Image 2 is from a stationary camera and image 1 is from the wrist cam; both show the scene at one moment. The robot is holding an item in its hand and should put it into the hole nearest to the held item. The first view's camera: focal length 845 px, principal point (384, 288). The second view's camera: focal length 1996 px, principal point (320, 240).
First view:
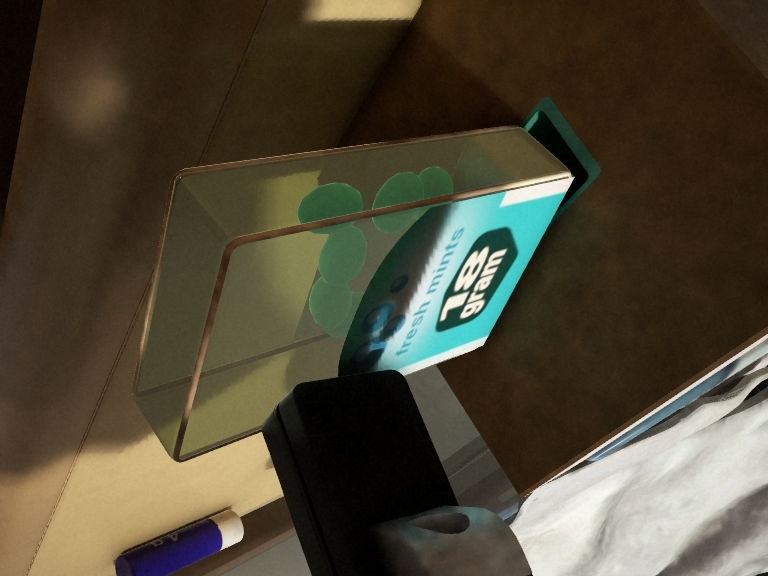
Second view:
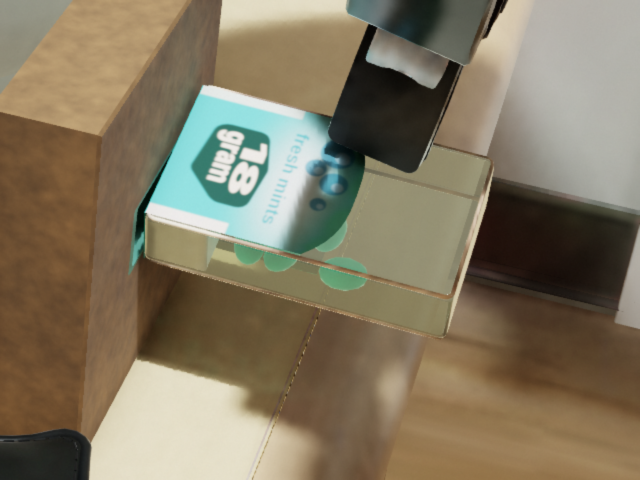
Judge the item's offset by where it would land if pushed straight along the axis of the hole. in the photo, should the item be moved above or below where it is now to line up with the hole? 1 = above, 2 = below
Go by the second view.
2
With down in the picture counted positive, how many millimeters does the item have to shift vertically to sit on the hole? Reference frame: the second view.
4.1 mm
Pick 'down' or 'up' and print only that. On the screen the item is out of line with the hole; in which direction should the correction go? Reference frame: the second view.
down
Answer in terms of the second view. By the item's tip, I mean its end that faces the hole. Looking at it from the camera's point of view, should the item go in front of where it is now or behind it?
behind
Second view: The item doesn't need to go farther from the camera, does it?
Yes, it does.
